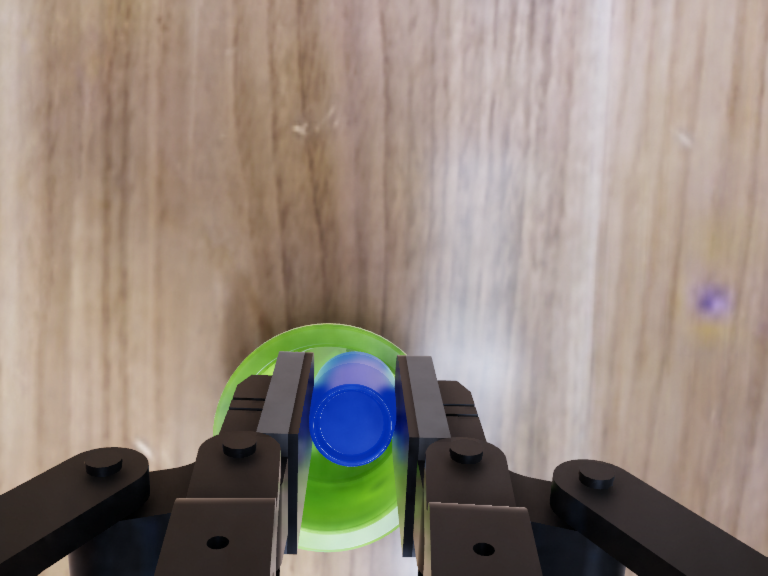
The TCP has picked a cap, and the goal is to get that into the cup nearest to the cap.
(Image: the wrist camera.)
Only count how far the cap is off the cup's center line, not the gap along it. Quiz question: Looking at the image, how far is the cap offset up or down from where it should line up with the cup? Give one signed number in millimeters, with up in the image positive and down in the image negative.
+11.3 mm
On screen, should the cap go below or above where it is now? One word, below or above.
below
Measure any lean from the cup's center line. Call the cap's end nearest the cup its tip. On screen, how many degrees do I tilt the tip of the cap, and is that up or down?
3°, down
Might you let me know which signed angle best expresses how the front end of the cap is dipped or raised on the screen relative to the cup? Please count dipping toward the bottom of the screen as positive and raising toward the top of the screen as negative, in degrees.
-3°
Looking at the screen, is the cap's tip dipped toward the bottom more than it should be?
No
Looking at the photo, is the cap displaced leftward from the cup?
No
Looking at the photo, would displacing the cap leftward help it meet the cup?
Yes
